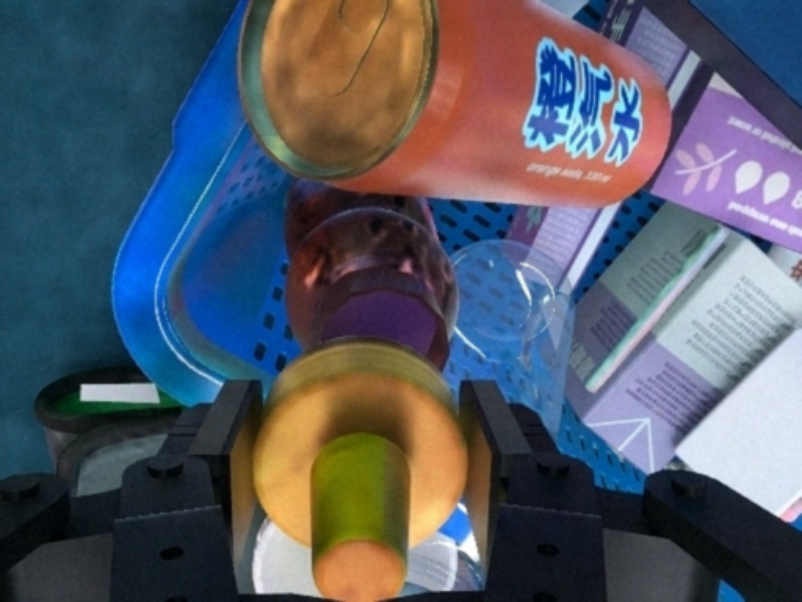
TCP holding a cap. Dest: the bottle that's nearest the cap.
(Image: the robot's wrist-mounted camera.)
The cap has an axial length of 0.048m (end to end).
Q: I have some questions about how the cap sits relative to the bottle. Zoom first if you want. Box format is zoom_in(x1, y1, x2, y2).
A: zoom_in(60, 142, 520, 602)
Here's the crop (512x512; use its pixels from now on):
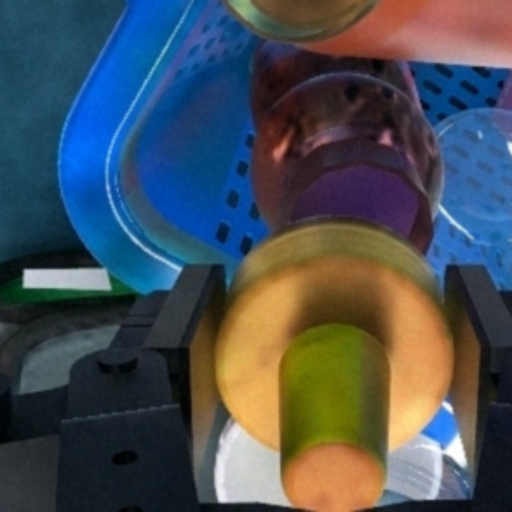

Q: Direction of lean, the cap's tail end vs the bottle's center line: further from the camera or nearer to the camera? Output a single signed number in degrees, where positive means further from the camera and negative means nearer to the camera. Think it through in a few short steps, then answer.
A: If it were straight, the cap would be seen about 30° from end-on
It's seen about 29° from end-on
Its tail end leans 30 - 29 = 1° nearer to the camera, so its leading end points further from the camera
Final answer: -1

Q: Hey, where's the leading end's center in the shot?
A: (335, 312)

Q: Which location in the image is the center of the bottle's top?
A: (357, 232)

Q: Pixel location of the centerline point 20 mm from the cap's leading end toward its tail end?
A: (334, 370)

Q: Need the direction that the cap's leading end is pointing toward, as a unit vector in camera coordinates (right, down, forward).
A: [-0.05, -0.34, 0.94]

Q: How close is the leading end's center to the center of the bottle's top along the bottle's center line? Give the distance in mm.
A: 34.9 mm

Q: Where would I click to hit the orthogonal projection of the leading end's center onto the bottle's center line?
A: (371, 310)

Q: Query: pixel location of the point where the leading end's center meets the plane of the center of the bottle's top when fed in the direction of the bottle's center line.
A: (327, 233)

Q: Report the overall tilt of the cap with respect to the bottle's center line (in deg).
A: 3°
